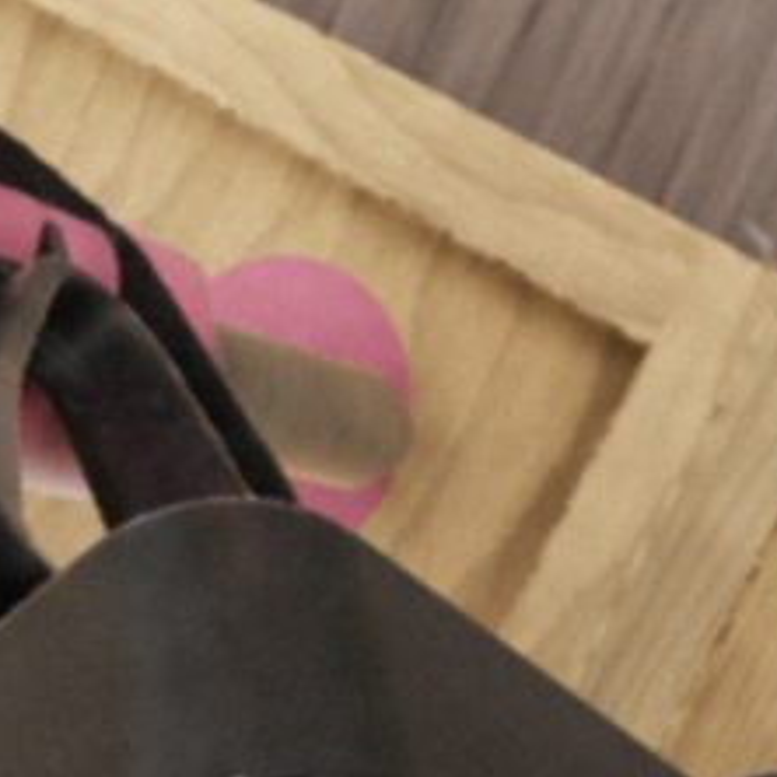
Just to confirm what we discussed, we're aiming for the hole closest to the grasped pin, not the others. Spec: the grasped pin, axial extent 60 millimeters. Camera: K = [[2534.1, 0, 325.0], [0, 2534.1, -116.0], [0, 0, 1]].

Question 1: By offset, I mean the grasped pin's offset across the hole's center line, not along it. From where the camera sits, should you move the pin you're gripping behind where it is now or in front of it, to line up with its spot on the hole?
Behind
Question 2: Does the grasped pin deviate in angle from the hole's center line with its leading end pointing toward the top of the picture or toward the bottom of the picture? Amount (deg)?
1.1° up
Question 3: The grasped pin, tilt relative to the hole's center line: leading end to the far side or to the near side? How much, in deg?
3.9° to the near side
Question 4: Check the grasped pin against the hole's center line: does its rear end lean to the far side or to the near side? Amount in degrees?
3.9° to the far side
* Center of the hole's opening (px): [270, 410]
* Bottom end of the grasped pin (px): [382, 435]
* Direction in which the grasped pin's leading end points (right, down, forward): [0.51, 0.31, 0.80]
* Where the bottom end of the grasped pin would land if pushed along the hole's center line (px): [391, 438]
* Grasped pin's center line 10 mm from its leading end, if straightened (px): [315, 414]
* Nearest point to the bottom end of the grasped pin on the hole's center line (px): [260, 407]
